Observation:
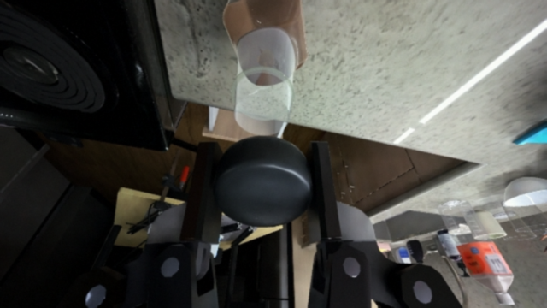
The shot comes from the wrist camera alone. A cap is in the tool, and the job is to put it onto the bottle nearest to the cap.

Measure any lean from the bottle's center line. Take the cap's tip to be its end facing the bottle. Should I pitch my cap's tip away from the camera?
No.
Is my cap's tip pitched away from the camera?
Yes.
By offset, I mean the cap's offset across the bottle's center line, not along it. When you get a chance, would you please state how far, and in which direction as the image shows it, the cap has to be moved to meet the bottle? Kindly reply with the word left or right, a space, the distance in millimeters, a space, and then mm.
left 2.9 mm
